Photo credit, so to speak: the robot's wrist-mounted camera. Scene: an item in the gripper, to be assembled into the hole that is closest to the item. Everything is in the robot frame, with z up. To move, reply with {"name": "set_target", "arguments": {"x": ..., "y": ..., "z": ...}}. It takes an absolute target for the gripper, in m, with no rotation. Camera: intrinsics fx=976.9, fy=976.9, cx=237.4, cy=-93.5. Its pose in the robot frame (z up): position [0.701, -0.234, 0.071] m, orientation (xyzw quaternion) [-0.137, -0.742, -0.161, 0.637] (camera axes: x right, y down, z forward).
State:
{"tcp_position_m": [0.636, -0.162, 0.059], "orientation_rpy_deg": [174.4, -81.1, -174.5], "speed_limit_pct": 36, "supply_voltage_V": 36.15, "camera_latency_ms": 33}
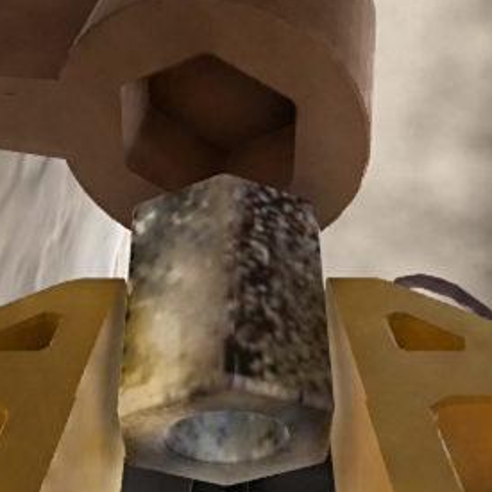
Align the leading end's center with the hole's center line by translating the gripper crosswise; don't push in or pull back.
{"name": "set_target", "arguments": {"x": 0.636, "y": -0.166, "z": 0.056}}
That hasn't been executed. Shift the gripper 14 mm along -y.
{"name": "set_target", "arguments": {"x": 0.636, "y": -0.176, "z": 0.059}}
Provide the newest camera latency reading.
33 ms
